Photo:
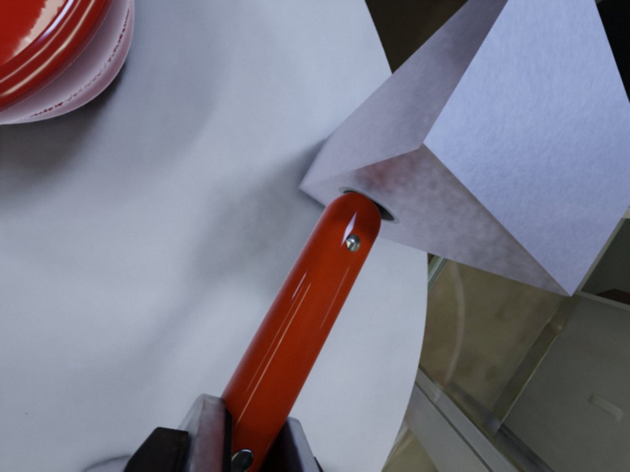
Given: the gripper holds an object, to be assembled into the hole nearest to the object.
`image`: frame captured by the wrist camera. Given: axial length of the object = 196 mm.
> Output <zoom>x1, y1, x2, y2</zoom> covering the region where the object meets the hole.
<zoom>170, 20, 560, 410</zoom>
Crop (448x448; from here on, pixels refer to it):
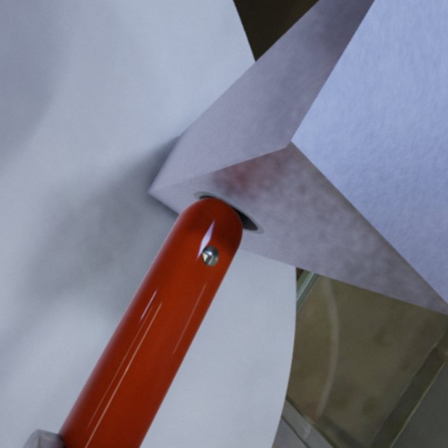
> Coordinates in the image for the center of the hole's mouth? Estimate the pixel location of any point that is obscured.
(227, 213)
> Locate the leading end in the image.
(222, 206)
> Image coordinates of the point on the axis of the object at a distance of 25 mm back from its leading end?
(180, 284)
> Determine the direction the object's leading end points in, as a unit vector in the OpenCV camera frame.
[0.49, -0.83, 0.27]
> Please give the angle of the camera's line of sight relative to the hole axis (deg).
75
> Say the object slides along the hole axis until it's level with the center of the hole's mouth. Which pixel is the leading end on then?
(228, 196)
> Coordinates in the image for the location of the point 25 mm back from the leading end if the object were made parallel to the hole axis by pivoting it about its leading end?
(176, 282)
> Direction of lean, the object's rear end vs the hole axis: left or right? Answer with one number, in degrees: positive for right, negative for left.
3
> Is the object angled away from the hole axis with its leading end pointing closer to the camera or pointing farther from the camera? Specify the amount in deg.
17 deg farther
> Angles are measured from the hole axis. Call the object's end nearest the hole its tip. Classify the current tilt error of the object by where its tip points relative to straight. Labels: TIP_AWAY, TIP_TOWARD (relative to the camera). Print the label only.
TIP_AWAY
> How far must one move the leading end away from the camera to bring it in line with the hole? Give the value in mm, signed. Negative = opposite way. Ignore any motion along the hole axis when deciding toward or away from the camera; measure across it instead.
16.4
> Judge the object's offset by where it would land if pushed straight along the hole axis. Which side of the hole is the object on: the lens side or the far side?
the lens side
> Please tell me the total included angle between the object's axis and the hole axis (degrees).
17
